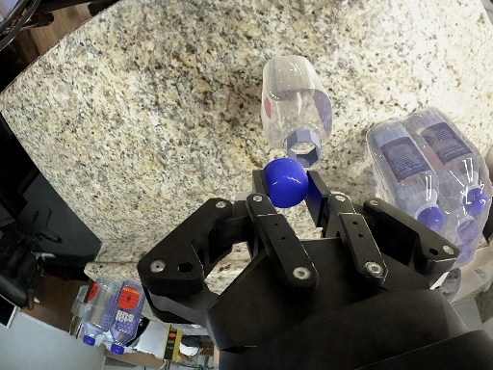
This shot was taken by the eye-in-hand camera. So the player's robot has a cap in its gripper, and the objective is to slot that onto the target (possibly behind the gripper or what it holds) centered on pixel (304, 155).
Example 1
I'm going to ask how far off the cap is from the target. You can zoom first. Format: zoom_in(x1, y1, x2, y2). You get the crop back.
zoom_in(220, 100, 340, 220)
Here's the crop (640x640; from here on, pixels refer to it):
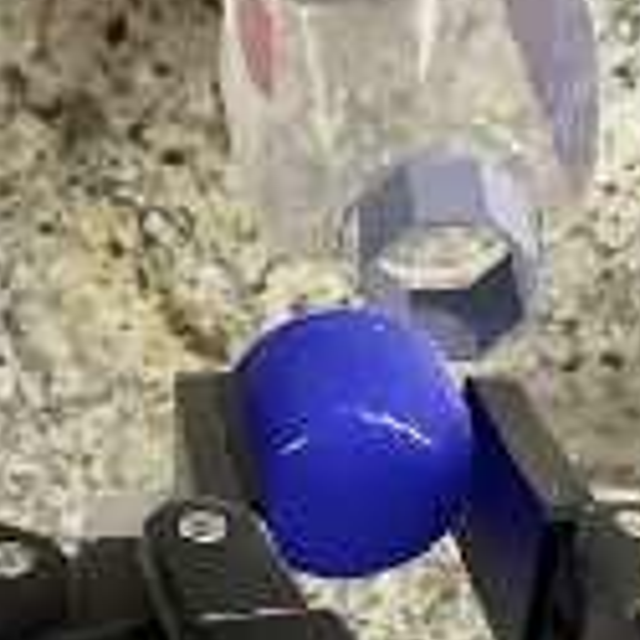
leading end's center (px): (334, 399)
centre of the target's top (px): (450, 294)
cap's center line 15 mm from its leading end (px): (351, 478)
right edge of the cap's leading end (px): (450, 378)
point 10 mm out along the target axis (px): (458, 339)
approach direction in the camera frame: [0.08, -0.68, 0.73]
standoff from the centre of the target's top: 17.9 mm
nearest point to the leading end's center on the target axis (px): (464, 376)
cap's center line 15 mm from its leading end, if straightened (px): (338, 478)
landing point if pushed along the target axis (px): (330, 316)
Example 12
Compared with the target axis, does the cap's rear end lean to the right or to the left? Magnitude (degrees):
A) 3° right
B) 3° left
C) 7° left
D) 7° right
D
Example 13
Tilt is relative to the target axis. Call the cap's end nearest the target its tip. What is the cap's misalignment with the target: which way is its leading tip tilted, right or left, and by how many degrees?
Left, 7 degrees
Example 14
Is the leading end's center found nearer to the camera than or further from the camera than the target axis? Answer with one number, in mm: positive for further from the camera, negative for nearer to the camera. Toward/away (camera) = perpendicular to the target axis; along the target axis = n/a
1.5
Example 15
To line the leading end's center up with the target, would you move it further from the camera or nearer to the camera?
nearer
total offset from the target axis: 17.3 mm
